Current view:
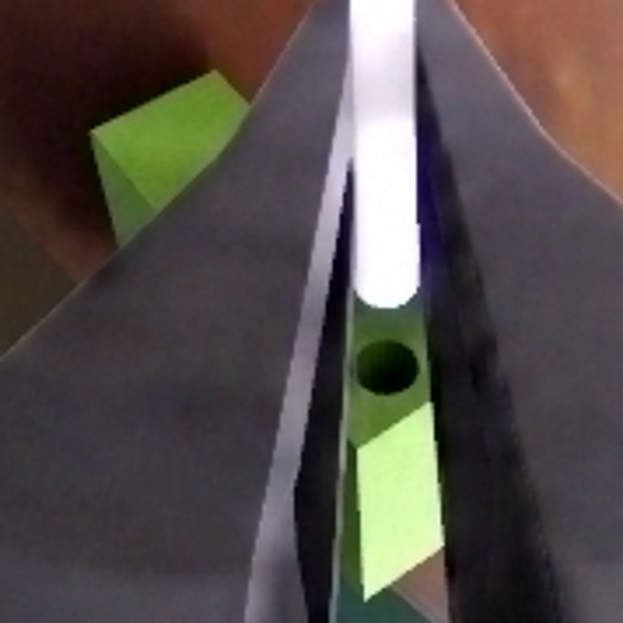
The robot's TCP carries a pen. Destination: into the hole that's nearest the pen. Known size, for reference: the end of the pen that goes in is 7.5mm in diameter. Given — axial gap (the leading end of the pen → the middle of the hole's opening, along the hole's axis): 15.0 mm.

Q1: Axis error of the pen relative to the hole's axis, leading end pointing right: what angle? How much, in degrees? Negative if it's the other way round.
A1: 0
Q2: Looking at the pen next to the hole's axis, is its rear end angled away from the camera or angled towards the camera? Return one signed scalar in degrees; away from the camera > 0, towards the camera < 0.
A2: 1
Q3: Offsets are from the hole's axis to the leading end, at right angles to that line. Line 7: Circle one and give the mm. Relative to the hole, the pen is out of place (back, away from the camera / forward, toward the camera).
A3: Back, away from the camera, 3.1 mm
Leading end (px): x=386, y=282
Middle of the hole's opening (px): x=386, y=367
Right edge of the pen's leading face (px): x=417, y=281
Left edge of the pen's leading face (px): x=354, y=282
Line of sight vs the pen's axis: 37°
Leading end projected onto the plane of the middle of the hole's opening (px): x=386, y=347
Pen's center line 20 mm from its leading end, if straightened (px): x=384, y=176
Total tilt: 1°
